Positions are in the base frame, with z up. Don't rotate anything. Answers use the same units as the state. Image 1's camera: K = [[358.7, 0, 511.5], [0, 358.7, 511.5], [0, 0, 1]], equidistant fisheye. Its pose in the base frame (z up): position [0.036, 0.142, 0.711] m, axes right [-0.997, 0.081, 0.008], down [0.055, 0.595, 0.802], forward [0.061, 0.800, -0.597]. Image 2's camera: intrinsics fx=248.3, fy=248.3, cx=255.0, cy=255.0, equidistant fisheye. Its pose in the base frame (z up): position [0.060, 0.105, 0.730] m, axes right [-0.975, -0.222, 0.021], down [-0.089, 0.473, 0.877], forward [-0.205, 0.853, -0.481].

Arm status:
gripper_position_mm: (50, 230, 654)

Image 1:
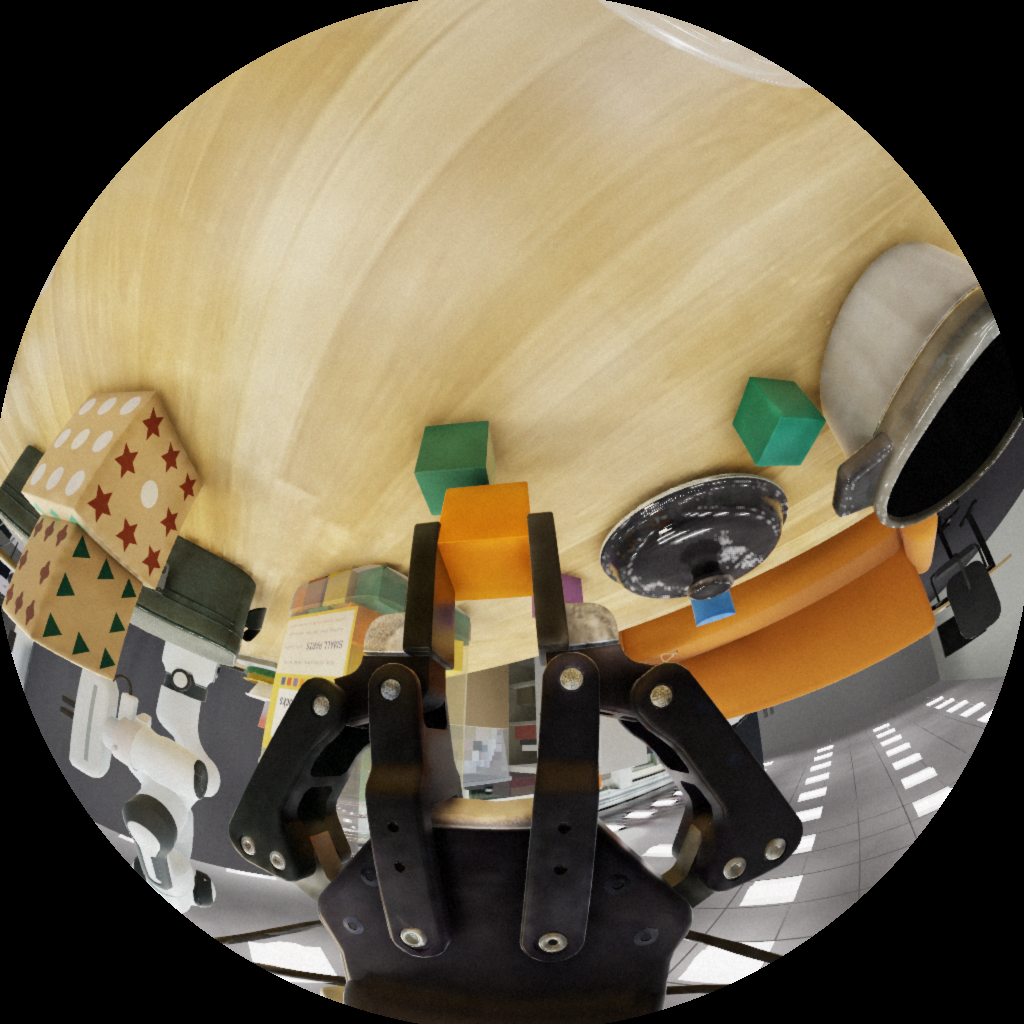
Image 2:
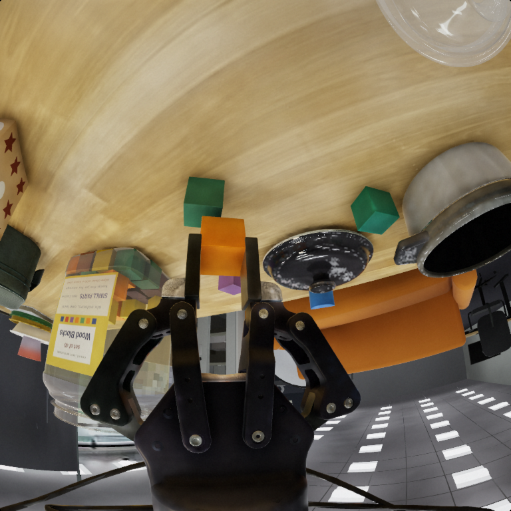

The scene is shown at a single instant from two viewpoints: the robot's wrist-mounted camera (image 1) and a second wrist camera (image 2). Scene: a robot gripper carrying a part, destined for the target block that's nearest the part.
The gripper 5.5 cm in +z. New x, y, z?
(50, 230, 709)

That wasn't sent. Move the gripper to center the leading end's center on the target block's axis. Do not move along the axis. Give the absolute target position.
(64, 231, 654)
